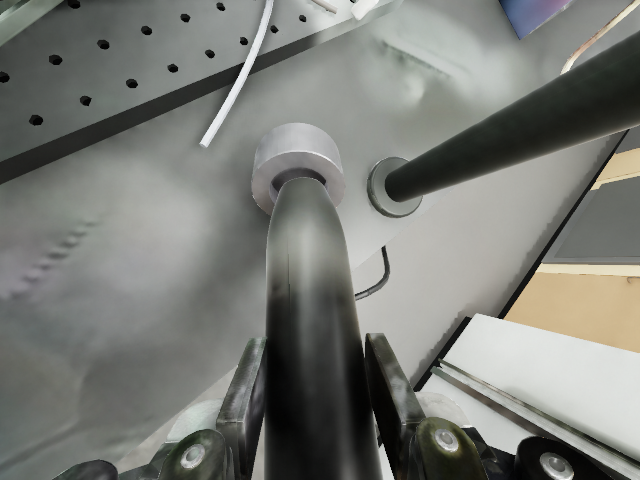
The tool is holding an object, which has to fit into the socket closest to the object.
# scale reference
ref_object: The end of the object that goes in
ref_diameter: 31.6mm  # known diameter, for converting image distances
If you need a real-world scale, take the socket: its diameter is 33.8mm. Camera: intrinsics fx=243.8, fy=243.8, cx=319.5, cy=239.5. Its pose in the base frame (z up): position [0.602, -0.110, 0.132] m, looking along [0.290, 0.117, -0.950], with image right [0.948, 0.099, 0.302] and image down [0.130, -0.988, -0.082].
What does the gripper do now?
Tilt the object's tail end 11.1 degrees towards the camera, pivoting on its leading end. Shift the object 2.0 mm left and 3.4 mm away from the camera. Then push it straight in.
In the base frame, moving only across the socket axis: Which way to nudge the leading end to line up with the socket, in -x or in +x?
-x
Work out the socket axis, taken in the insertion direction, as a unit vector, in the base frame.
[0.00, 0.85, -0.53]
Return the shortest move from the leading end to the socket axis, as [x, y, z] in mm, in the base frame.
[-0.9, -2.0, -3.2]
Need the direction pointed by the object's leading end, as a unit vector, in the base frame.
[-0.07, 0.93, -0.37]
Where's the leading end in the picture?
(302, 190)
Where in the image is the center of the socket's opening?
(299, 192)
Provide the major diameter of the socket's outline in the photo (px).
60 px
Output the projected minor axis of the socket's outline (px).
46 px
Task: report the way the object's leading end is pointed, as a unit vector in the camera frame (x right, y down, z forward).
[-0.09, -0.89, 0.44]
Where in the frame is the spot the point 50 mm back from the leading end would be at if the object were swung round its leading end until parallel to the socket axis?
(306, 269)
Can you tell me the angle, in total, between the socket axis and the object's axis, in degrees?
11.1 degrees
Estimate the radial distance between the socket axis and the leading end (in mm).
3.9 mm
